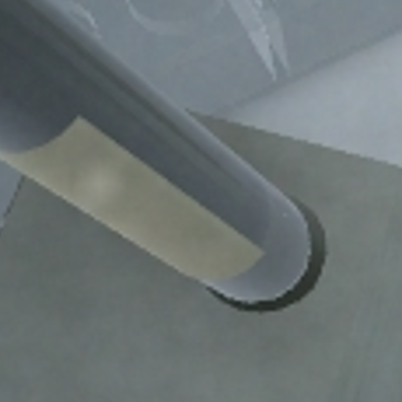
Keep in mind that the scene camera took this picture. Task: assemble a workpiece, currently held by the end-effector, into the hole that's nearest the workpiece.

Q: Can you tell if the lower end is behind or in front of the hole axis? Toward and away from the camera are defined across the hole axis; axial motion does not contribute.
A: In front
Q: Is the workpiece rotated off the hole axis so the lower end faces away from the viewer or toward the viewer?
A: Away
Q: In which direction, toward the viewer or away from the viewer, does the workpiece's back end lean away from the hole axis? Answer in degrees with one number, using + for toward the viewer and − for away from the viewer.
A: 4.6
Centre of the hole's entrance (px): (261, 249)
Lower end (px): (265, 254)
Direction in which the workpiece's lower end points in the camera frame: [0.33, 0.32, 0.89]
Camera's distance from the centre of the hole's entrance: 14.9 cm
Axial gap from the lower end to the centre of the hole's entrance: 3 mm
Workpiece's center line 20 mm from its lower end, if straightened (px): (241, 146)
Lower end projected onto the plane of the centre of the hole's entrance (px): (269, 268)
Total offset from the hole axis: 2 mm
